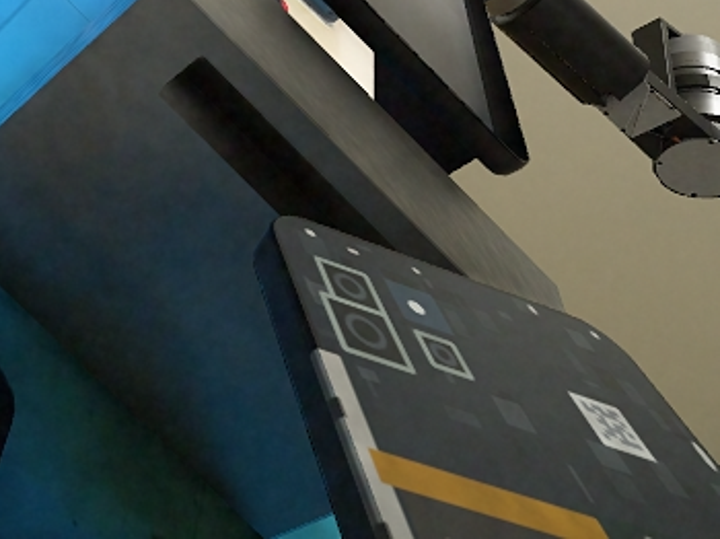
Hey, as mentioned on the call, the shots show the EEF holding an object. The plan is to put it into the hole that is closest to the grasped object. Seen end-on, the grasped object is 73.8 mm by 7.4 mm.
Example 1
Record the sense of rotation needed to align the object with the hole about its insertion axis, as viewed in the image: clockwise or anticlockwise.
clockwise
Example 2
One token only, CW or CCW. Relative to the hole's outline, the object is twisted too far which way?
CCW
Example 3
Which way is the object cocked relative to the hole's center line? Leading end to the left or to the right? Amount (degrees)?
18° left
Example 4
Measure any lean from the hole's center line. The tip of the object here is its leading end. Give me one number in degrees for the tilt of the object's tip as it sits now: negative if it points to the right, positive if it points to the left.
+18°
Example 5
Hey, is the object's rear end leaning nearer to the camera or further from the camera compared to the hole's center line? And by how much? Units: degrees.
4° further
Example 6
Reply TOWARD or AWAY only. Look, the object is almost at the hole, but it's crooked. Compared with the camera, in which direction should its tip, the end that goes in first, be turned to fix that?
AWAY
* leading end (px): [430, 282]
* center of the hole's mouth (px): [312, 207]
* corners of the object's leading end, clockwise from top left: [281, 208], [590, 320], [565, 348], [260, 240]
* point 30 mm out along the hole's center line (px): [304, 300]
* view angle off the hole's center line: 33°
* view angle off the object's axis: 46°
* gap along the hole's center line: 20.6 mm
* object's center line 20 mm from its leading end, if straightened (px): [440, 361]
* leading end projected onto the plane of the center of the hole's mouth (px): [422, 217]
